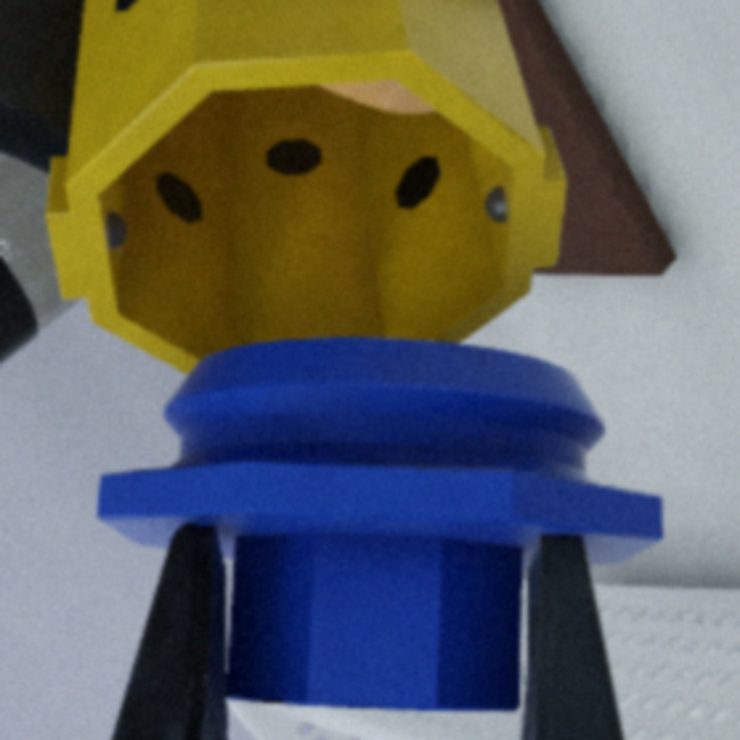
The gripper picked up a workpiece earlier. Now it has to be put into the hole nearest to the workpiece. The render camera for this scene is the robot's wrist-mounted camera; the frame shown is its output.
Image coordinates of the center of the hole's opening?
(310, 245)
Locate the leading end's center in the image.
(385, 384)
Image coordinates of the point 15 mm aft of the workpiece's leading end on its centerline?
(379, 549)
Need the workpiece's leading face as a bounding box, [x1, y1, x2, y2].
[184, 334, 587, 422]
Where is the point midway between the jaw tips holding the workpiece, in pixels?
(381, 587)
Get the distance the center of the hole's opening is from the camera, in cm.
14.1 cm
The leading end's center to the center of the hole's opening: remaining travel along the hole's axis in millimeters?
18.7 mm
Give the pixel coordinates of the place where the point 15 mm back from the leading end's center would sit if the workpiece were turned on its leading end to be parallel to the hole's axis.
(406, 519)
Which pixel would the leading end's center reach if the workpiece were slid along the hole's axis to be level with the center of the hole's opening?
(364, 241)
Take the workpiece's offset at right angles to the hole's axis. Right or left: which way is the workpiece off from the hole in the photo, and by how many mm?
Right, 5.4 mm
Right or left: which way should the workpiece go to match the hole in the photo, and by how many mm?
Left, 5.4 mm
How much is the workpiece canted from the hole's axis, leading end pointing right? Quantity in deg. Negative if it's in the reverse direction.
10
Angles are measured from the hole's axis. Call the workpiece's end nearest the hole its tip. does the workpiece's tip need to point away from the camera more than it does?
yes
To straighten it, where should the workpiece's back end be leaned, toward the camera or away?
It should be leaned toward the camera.
